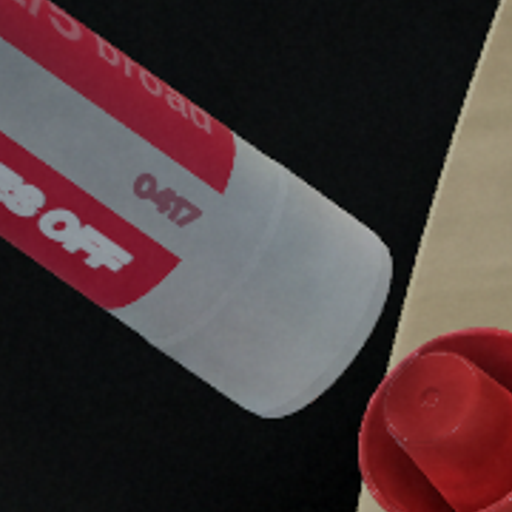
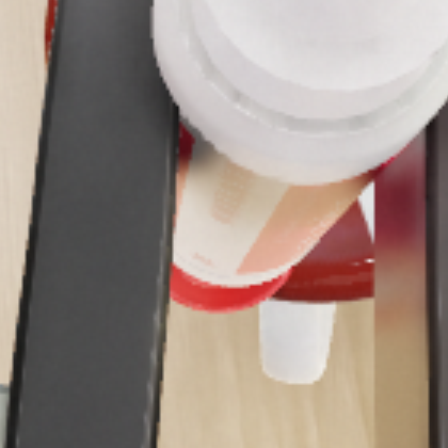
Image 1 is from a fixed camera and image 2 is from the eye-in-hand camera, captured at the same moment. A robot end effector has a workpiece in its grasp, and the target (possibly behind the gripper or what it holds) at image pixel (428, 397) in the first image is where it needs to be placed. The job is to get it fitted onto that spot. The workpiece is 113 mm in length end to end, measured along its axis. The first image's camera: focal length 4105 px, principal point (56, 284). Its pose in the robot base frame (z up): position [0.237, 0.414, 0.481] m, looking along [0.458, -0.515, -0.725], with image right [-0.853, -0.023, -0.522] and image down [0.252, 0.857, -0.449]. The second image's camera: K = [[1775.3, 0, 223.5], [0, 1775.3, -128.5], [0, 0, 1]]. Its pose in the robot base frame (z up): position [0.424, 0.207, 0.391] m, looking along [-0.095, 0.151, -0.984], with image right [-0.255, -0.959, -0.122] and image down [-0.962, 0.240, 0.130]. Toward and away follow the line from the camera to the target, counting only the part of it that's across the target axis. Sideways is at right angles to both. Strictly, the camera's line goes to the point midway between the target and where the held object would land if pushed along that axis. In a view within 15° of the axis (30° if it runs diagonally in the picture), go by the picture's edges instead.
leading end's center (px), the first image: (321, 329)
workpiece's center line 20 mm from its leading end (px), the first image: (139, 199)
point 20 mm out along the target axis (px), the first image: (313, 289)
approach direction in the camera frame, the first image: [0.52, 0.45, 0.73]
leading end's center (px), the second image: (234, 194)
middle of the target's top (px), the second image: (208, 247)
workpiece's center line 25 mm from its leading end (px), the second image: (247, 162)
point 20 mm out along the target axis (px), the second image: (180, 320)
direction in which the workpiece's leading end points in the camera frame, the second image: [-0.04, 0.29, 0.96]
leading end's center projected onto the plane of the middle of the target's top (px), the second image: (241, 175)
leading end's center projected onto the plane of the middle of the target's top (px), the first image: (356, 361)

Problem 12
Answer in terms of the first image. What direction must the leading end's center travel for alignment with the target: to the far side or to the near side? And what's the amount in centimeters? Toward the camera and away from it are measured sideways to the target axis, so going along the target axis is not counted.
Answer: 0.83 cm to the near side

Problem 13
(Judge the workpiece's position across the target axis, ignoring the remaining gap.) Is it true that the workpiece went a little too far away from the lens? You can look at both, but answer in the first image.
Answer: Yes

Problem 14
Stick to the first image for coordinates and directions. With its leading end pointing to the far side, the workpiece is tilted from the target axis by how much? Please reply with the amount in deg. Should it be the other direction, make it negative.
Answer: -25

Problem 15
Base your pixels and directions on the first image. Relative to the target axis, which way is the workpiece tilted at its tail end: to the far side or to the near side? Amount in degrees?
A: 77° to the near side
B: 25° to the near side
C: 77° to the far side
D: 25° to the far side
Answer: D
